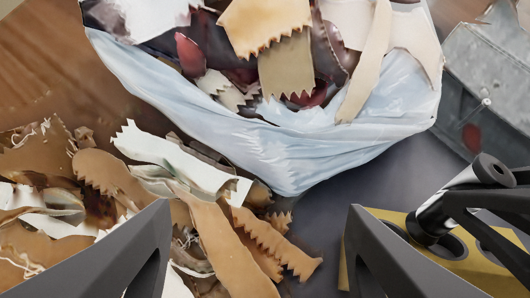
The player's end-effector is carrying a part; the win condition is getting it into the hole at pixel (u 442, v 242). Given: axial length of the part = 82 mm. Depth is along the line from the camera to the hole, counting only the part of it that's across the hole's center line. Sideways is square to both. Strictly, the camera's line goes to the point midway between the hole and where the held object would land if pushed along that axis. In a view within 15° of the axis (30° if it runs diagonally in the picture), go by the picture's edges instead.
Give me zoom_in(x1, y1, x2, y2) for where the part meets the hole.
zoom_in(290, 58, 530, 298)
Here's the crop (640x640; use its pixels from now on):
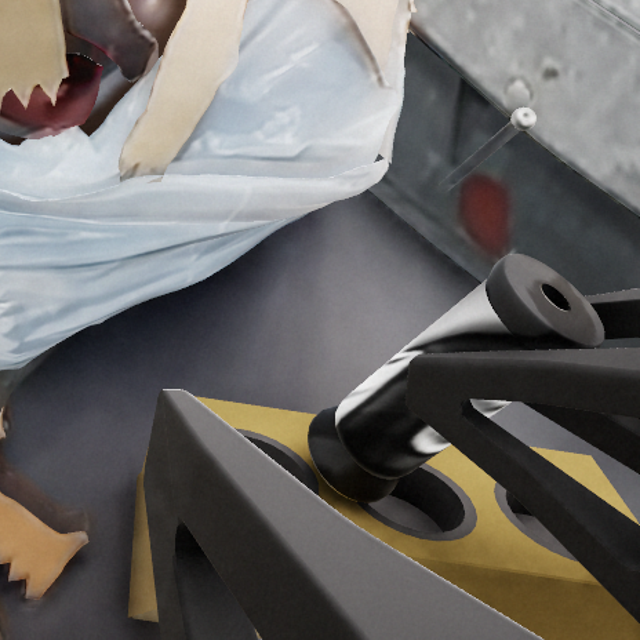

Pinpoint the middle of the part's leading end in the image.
(345, 459)

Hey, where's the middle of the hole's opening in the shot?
(407, 493)

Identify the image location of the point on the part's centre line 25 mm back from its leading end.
(401, 417)

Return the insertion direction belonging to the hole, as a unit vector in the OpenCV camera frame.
[-0.11, 0.87, 0.48]

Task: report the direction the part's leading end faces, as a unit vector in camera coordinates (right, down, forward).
[-0.34, 0.62, 0.71]

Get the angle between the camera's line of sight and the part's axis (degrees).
50

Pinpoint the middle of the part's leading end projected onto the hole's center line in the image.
(414, 476)

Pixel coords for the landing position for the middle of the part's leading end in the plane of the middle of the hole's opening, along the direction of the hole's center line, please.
(339, 476)

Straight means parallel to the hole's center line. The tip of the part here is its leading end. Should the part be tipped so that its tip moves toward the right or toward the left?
Its tip should move toward the right.

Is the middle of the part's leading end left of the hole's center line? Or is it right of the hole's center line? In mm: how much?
18 mm left

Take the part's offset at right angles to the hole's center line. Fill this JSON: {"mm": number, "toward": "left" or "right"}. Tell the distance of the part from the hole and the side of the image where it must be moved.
{"mm": 18, "toward": "right"}

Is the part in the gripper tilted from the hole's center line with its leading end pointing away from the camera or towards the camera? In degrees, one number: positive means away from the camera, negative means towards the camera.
9

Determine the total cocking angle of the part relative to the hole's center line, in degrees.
24
